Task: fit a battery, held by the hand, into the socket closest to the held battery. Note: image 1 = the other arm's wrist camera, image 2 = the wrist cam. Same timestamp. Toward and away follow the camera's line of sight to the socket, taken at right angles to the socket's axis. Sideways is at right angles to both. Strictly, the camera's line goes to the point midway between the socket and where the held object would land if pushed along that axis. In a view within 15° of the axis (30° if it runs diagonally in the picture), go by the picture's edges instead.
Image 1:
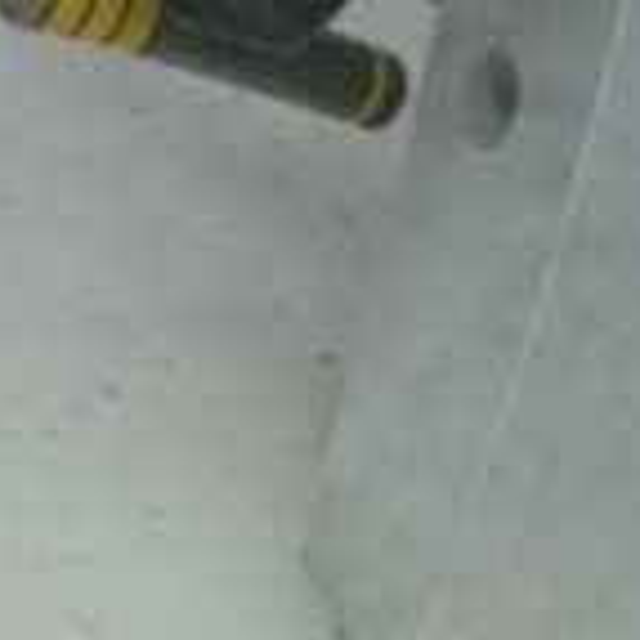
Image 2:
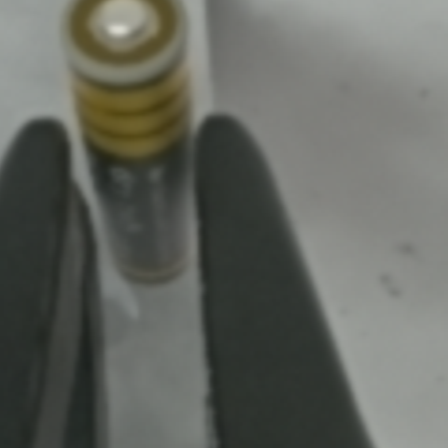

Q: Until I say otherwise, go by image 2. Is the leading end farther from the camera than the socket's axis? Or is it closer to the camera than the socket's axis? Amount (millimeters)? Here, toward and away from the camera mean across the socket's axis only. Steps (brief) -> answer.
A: Image 2: leading end at (152, 249), socket at (86, 306)
Image 1: leading end at (384, 93), socket at (489, 99)
Let g be the gap along the axis, d the offset away from image 2's camera, and s the offset to the right in image 2
s ≈ 5.5 mm
In image 2 it looks 8.2 mm out along the axis: 0.48 g + 0.88 d - 0.04 s = 8.2
In image 1 it looks 10.7 mm out along the axis: 0.89 g + 0.15 d + 0.43 s = 10.7
Solving: g = 8.5 mm, d = 4.9 mm
Final answer: 4.9 mm farther
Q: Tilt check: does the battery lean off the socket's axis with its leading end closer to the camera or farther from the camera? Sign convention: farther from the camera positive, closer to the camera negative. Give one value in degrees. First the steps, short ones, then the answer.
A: Leading end at (152, 249)
30 mm back along its center line: (135, 109)
If it were straight, that would be at (210, 75)
The difference has a component of 45.6 px closer to the camera
At about 8.34 px/mm, that's 45.6 / 8.34 = 5.5 mm
Its tail end leans asin(5.5 / 30) = 11° that way, so its leading end points farther from the camera
Final answer: +11
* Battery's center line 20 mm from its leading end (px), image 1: (225, 37)
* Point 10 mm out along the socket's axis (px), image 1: (402, 73)
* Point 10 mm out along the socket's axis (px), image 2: (97, 264)
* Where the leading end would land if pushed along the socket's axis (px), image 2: (140, 285)
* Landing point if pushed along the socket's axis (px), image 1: (456, 113)
